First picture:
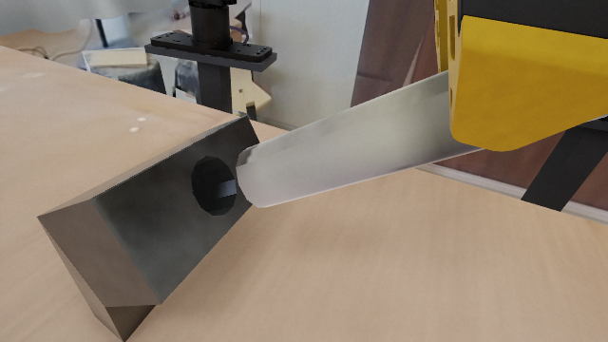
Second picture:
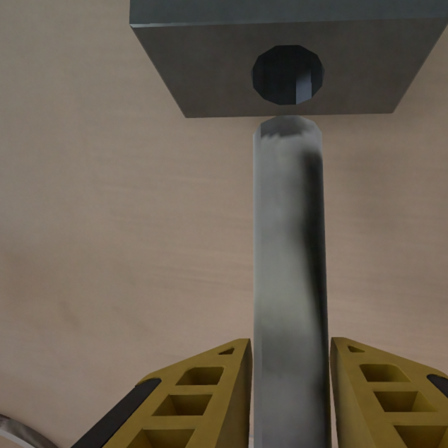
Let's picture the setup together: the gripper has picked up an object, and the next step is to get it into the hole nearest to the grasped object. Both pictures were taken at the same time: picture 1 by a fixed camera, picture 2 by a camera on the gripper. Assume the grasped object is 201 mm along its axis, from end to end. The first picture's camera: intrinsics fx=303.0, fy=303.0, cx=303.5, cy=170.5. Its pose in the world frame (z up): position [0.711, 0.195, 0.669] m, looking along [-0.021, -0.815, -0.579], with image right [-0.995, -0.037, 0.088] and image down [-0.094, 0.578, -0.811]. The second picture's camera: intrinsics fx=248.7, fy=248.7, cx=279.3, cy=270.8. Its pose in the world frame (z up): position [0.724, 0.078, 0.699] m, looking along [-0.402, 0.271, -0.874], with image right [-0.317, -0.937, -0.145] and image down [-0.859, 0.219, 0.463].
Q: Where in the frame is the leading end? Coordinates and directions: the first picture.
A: [257, 177]
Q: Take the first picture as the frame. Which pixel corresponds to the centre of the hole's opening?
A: [215, 185]
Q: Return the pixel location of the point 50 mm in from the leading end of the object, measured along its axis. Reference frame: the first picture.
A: [365, 142]
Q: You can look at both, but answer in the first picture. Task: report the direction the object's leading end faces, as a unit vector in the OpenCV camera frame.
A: [-0.85, 0.26, 0.46]
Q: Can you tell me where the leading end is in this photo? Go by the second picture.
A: [287, 138]
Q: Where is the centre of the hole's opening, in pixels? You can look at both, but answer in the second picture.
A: [287, 79]
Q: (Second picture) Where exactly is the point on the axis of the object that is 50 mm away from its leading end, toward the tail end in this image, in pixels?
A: [287, 264]
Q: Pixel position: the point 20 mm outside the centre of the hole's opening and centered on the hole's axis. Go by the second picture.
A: [287, 128]
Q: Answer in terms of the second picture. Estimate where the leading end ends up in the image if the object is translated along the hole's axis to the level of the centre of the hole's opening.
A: [287, 82]
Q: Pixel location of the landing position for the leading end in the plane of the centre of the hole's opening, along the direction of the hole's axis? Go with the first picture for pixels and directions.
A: [217, 188]
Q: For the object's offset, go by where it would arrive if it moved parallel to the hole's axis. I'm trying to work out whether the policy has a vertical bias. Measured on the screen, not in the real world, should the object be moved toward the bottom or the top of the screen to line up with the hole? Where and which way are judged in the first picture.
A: Top
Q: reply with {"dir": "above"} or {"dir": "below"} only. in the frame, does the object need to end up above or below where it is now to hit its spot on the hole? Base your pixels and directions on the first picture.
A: {"dir": "above"}
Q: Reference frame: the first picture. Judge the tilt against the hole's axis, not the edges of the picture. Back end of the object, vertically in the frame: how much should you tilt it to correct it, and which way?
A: 2°, down
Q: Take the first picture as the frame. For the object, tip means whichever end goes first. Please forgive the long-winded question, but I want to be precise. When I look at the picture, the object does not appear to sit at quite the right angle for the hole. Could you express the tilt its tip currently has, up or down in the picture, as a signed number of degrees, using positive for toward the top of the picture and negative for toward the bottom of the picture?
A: -2°
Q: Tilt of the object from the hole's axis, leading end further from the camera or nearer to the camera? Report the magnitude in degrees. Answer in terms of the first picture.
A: Further, 1 deg
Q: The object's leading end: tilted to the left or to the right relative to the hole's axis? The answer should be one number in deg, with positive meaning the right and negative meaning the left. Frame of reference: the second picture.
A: 0
